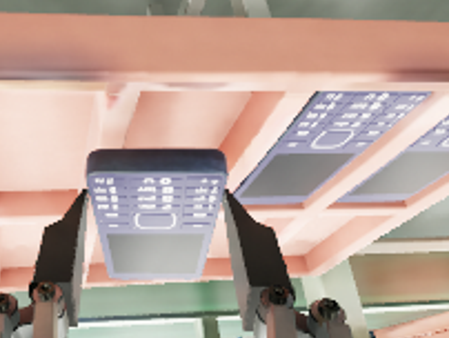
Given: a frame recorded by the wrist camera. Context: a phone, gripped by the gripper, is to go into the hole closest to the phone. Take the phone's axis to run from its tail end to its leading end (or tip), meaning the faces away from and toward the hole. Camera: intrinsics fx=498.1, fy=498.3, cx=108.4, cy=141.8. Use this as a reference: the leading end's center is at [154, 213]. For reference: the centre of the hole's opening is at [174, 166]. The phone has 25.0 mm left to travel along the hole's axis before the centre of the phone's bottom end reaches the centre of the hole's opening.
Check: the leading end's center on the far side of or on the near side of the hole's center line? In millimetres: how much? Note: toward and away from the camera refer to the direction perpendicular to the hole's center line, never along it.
Unclear from this view: somewhere between 11.0 mm to the near side and 1.0 mm to the far side. A closer look or another angle would help.
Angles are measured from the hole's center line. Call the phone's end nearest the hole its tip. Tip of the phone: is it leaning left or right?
Right.
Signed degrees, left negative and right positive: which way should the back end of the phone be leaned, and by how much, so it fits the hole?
+5°
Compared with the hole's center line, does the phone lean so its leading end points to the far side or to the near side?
Far side
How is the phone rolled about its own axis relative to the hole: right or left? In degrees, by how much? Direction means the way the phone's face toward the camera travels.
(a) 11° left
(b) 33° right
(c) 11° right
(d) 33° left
a
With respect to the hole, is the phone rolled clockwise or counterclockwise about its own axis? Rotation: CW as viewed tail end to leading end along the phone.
Counterclockwise
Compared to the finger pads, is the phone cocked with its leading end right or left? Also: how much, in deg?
0°
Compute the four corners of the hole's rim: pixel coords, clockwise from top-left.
[137, 89], [290, 91], [197, 213], [100, 216]
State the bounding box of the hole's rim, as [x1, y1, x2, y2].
[100, 89, 290, 216]
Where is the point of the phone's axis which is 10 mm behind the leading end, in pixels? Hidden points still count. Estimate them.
[155, 232]
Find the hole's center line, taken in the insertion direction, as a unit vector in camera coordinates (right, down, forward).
[-0.07, -0.87, 0.48]
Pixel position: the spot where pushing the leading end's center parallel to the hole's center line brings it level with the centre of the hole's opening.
[149, 168]
